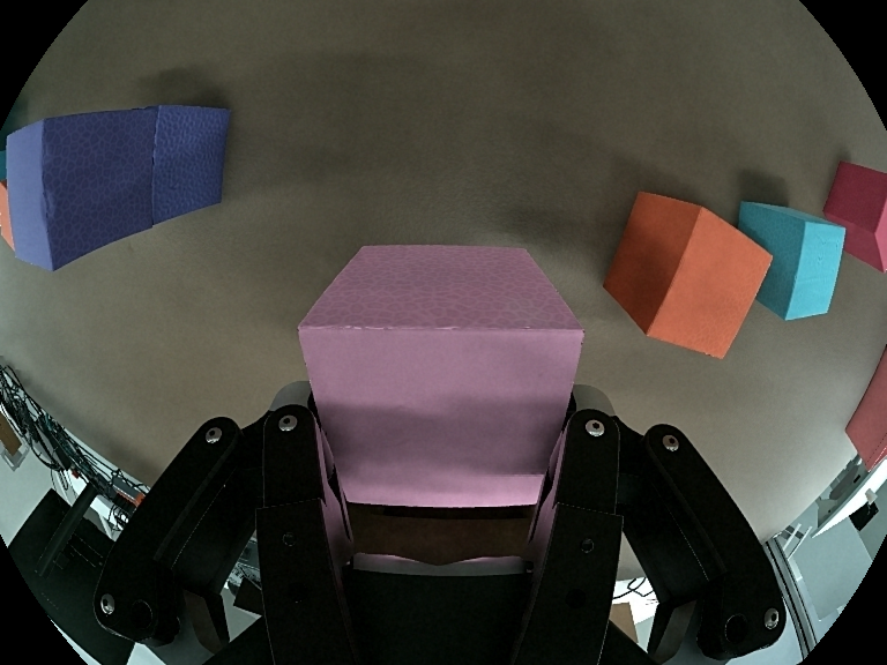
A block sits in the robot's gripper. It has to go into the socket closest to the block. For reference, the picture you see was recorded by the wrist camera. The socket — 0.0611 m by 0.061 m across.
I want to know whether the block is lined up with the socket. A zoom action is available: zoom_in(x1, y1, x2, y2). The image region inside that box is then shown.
zoom_in(140, 140, 650, 650)
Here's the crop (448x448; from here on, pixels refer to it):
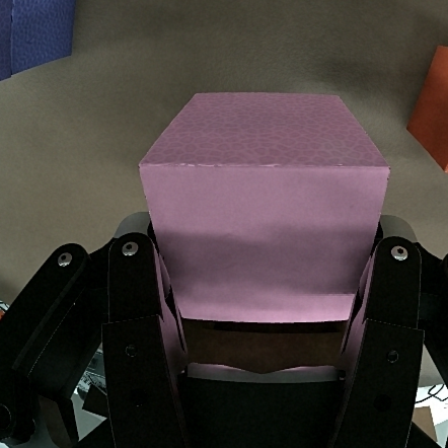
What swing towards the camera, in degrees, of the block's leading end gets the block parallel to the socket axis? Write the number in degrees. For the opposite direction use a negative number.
+1
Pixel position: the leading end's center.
[266, 263]
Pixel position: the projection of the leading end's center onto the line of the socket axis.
[277, 253]
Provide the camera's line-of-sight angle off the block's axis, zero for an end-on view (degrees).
41 deg
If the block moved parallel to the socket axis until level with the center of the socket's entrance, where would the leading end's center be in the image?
[266, 288]
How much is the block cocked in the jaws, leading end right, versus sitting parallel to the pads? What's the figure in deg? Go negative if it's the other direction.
0
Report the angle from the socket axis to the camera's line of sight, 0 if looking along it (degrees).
40 deg
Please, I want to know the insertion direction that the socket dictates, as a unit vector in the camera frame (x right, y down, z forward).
[0.01, 0.87, 0.49]
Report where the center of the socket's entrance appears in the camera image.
[277, 278]
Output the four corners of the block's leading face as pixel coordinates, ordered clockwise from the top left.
[207, 216], [326, 218], [348, 321], [182, 319]
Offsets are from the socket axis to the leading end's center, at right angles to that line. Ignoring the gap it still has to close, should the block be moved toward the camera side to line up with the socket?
No
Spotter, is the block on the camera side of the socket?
Yes
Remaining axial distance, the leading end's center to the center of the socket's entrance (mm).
17.2 mm
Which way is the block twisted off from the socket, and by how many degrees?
Counterclockwise, 2°
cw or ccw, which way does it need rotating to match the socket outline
cw
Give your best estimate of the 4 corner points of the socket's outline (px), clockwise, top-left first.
[223, 233], [332, 235], [349, 332], [201, 328]
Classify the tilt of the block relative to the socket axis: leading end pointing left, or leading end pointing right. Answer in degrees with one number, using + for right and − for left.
-1
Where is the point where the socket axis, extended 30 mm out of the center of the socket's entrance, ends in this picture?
[278, 231]
